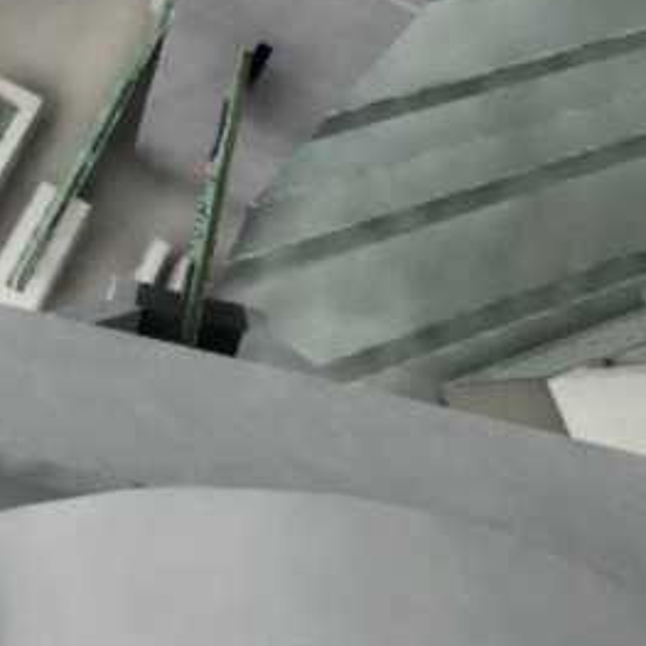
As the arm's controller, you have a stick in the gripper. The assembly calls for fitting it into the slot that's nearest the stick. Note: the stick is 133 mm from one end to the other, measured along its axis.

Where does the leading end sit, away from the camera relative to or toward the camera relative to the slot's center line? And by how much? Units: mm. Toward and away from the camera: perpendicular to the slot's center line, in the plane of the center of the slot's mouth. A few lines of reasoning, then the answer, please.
Leading end at (234, 82), slot at (248, 76)
Gap along the axis ≈ 1.0 mm
Pushed straight in, it lands at (236, 78)
Its miss has a component of 6.4 px away from the camera
Scale that way ≈ 2.09 px/mm
Offset = 6.4 / 2.09 = 3.1 mm
Final answer: away, 3.1 mm
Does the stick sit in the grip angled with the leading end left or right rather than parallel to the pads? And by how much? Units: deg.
0°
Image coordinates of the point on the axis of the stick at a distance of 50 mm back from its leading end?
(189, 302)
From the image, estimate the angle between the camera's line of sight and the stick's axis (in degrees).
64°
